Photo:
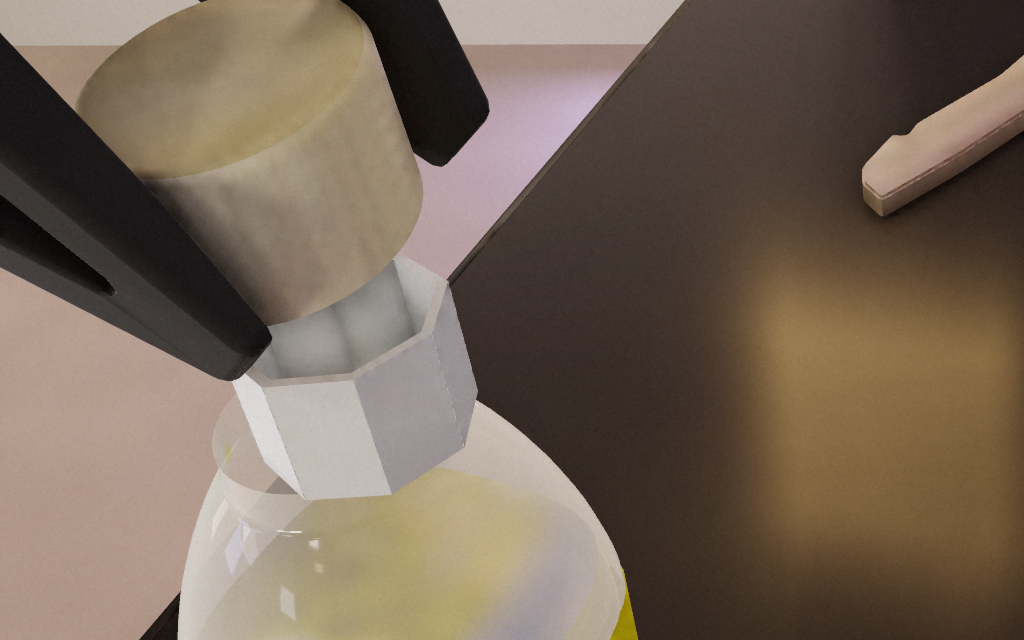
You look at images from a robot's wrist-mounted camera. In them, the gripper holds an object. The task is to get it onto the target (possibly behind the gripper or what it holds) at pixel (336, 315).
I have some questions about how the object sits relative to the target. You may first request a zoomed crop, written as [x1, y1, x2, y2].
[70, 0, 570, 500]
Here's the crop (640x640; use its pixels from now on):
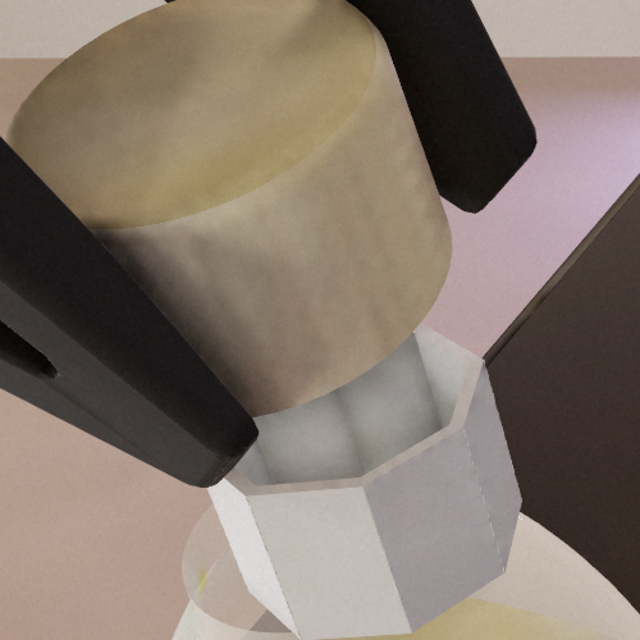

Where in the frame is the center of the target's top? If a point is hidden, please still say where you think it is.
(340, 403)

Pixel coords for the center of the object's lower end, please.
(272, 282)

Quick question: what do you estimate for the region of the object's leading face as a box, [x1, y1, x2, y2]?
[95, 163, 452, 421]

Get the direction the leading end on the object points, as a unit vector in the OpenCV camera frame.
[0.22, 0.68, 0.70]

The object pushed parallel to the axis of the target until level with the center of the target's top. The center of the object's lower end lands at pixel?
(316, 409)

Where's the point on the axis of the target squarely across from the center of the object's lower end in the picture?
(297, 277)

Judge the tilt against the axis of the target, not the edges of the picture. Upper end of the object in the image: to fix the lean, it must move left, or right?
right

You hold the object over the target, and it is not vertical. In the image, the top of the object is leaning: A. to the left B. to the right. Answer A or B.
A

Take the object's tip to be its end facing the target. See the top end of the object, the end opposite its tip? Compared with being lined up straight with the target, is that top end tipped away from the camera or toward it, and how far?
Toward the camera, 10 degrees.
